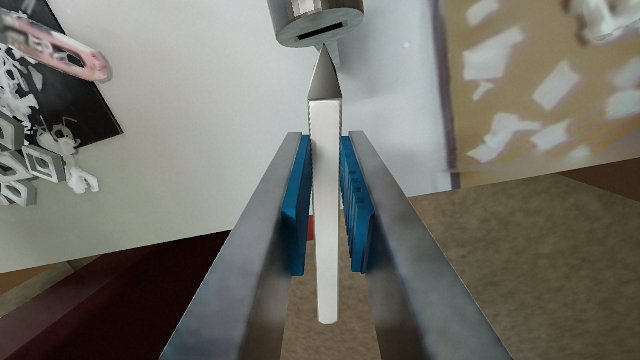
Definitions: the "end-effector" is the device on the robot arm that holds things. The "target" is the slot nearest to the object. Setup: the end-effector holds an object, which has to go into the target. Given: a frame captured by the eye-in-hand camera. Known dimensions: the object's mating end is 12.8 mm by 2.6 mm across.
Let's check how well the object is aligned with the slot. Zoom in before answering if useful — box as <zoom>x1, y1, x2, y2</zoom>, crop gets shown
<zoom>230, 0, 430, 200</zoom>
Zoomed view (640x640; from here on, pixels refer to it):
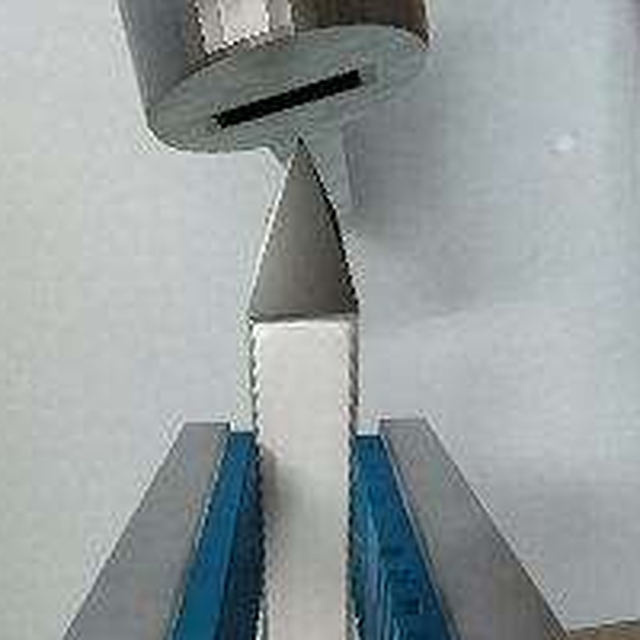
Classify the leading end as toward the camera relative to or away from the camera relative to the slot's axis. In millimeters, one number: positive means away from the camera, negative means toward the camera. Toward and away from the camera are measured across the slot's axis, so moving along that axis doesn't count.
-0.1
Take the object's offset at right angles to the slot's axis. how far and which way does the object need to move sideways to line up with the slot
0.8 mm left
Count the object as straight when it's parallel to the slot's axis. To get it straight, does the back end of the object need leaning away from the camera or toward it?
Toward the camera
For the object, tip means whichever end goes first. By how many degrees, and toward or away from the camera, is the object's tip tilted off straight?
3 degrees, toward the camera.
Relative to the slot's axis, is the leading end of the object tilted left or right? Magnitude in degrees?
11° right
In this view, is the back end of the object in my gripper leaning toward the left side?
Yes
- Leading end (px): [300, 134]
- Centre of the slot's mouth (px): [286, 100]
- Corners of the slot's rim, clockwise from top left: [211, 115], [358, 68], [360, 86], [222, 129]
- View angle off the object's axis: 79°
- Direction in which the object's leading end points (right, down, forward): [-0.03, -0.92, -0.40]
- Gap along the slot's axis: 3.2 mm
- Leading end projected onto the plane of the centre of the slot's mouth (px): [294, 98]
